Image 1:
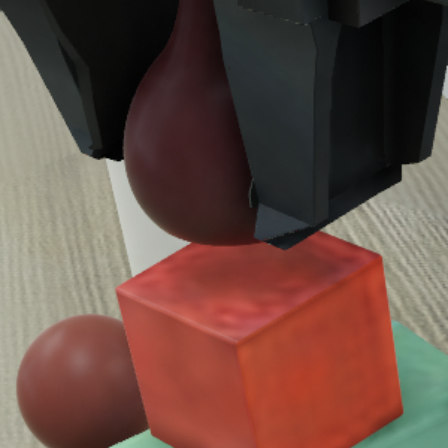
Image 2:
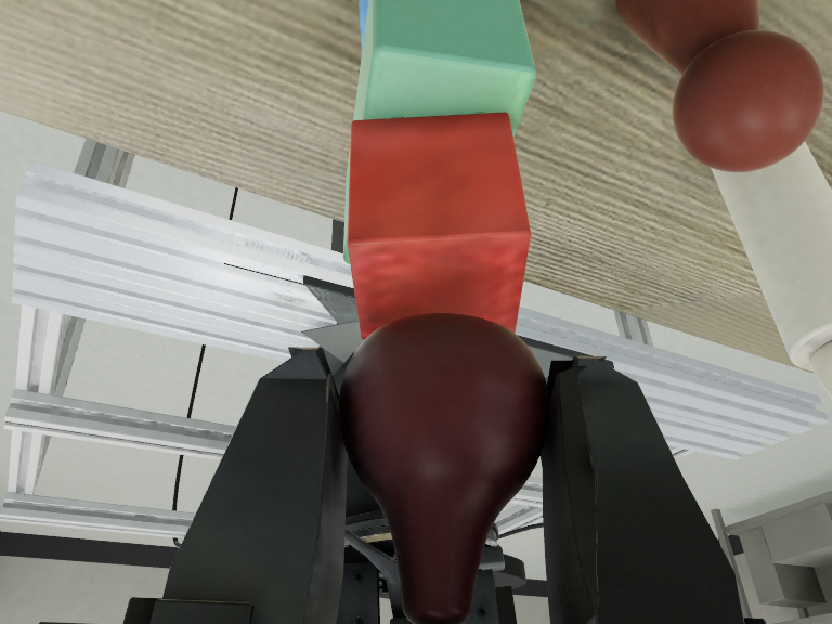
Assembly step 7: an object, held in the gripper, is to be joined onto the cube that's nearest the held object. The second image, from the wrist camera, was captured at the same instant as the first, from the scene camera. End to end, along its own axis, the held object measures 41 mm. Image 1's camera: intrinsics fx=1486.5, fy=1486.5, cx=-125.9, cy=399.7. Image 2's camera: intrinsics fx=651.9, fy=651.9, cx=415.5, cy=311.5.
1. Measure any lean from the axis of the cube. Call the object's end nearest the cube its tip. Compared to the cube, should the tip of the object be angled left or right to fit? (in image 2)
Left.

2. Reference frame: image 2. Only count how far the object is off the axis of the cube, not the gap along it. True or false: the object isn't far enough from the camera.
False

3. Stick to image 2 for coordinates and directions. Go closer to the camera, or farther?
Closer.

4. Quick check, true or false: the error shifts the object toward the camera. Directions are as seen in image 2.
False
